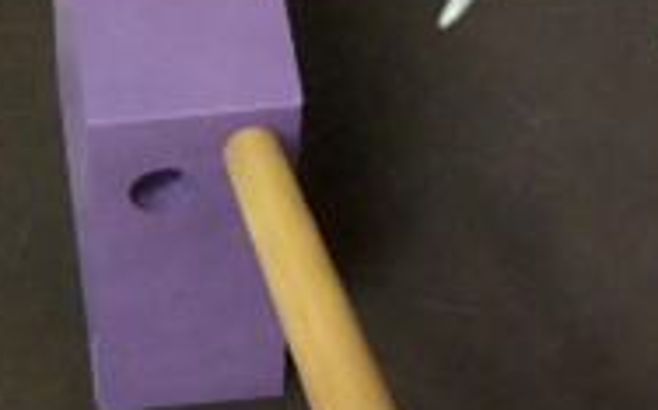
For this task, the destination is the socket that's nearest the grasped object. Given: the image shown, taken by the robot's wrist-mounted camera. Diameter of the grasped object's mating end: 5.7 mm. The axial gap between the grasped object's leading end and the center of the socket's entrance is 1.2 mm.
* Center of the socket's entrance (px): x=164, y=191
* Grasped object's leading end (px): x=249, y=145
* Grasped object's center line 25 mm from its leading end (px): x=315, y=314
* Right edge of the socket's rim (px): x=199, y=185
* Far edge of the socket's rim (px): x=168, y=212
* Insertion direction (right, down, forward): [-0.07, -0.83, 0.55]
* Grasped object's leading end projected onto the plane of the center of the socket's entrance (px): x=247, y=135

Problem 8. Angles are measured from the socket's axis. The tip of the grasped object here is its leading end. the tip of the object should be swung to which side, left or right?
right

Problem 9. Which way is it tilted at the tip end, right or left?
left

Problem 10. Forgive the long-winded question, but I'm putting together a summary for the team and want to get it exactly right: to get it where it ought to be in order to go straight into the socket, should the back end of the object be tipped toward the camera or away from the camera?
Away

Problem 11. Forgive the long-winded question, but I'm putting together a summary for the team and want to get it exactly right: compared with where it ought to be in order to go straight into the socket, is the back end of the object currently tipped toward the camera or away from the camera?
Toward

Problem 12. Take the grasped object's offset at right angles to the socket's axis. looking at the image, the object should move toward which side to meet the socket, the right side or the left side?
the left side

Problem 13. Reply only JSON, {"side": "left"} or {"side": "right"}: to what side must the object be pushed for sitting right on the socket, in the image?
{"side": "left"}

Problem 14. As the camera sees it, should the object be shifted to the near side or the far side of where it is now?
the far side

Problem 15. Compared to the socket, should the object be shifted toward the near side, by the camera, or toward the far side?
Toward the far side, 6.1 mm.
